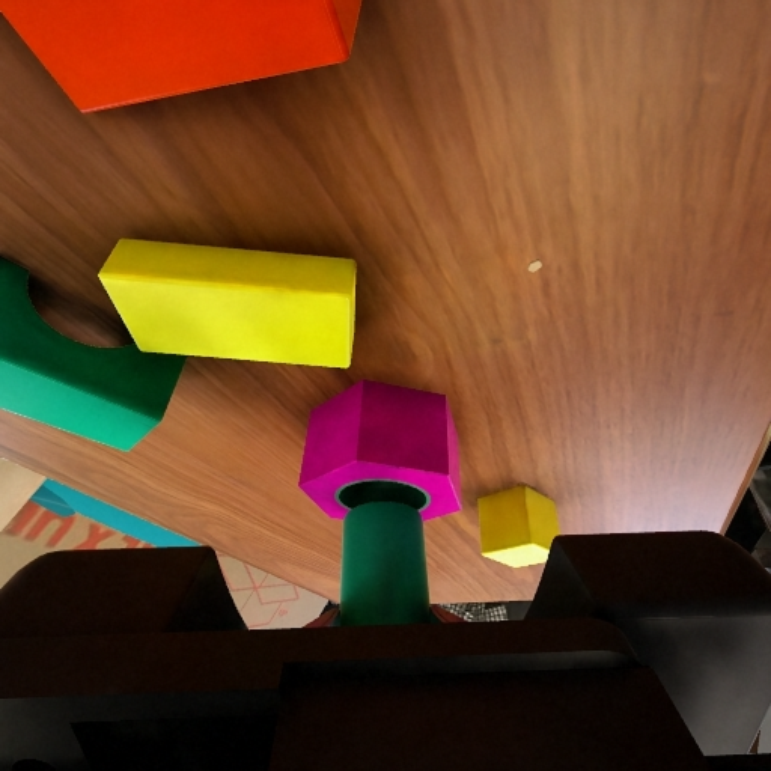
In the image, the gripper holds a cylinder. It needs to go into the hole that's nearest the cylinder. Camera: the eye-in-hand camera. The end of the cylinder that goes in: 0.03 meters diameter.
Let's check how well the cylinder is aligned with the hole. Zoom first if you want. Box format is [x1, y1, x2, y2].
[290, 460, 490, 660]
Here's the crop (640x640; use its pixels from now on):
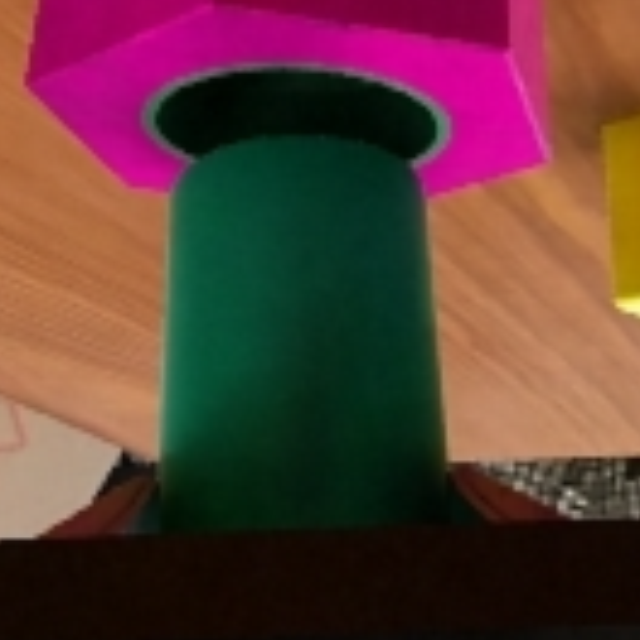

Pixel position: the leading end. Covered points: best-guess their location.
(297, 192)

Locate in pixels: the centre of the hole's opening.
(296, 128)

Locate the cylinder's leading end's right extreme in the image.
(424, 191)

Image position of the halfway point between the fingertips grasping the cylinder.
(294, 509)

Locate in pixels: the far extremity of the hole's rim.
(294, 178)

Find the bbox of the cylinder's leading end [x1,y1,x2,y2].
[170, 130, 425, 246]

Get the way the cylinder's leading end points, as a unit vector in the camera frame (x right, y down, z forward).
[-0.02, -0.74, 0.67]

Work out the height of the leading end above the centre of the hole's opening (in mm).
4.2 mm

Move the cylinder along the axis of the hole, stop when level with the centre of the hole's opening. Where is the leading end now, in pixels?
(299, 157)

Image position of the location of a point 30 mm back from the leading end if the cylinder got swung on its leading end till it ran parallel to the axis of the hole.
(284, 470)

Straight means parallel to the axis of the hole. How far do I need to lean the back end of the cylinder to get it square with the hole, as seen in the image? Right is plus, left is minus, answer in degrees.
-3.4°

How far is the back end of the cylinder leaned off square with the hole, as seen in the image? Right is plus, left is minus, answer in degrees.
3.4°

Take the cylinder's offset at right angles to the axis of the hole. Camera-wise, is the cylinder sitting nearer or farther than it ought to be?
farther

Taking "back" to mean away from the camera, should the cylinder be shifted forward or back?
forward

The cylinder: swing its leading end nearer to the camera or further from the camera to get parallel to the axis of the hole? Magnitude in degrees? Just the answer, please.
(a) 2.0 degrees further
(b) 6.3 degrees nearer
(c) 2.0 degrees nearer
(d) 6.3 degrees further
b

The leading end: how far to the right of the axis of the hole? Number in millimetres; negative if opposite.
0.5

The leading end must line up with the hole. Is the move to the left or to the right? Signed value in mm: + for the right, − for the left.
-0.5

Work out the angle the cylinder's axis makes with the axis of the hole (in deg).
7.2 degrees

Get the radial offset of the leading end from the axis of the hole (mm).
9.1 mm
